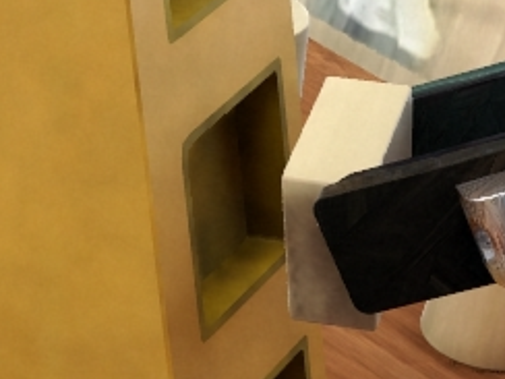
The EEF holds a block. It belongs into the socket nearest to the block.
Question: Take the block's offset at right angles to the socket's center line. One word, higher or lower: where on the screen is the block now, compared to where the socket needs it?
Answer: higher

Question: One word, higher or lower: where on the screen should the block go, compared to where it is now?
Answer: lower

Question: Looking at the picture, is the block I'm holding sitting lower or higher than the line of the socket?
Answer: higher

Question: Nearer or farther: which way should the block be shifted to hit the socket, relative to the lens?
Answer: Farther

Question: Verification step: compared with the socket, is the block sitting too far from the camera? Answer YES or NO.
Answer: NO

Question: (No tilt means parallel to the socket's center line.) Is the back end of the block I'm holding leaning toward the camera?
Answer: No.

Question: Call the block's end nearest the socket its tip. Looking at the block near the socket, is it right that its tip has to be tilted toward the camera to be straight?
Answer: No

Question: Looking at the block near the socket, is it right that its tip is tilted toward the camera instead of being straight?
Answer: Yes
